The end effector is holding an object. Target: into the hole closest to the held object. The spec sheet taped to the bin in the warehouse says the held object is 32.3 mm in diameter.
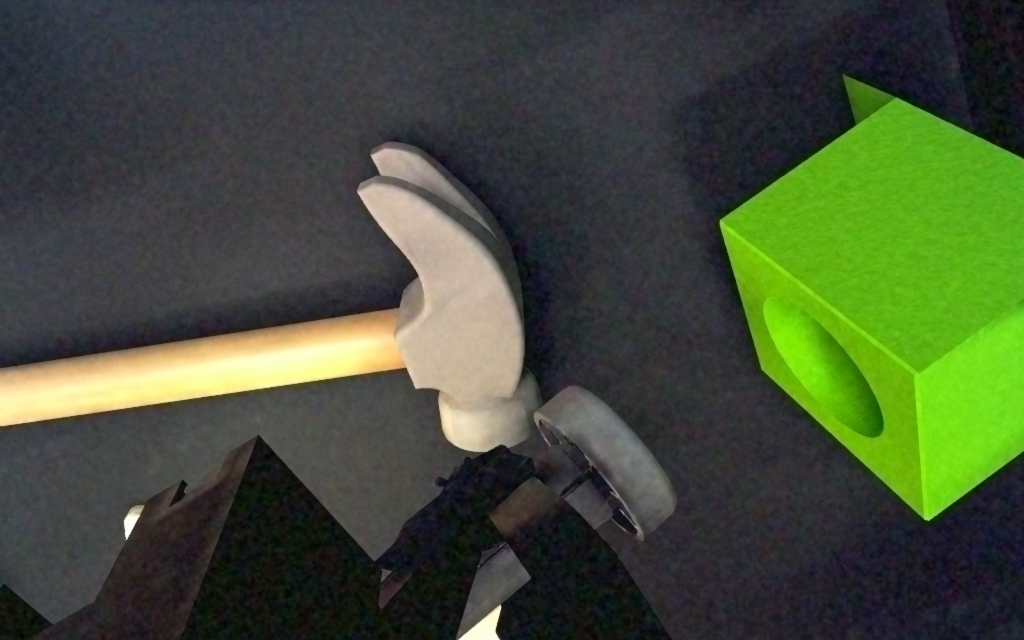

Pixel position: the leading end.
[624, 443]
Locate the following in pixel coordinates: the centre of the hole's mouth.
[819, 366]
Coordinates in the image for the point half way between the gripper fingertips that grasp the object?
[516, 489]
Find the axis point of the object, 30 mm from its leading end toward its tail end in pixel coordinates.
[508, 544]
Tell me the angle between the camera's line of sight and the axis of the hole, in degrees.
72°
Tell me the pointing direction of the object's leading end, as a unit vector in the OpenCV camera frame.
[0.76, -0.61, 0.20]
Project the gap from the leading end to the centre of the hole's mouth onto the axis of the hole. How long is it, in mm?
41.8 mm
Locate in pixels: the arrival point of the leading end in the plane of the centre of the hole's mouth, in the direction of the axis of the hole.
[792, 324]
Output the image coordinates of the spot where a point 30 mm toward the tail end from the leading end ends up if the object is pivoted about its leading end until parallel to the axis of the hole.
[500, 531]
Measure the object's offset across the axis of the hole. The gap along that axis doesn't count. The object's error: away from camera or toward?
Toward the camera.
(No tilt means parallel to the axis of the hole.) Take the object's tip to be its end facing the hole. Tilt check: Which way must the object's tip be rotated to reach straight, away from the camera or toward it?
The tip must be rotated 7° toward the camera.
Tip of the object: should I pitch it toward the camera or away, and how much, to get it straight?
Toward, 7°
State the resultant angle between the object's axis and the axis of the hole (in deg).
9°
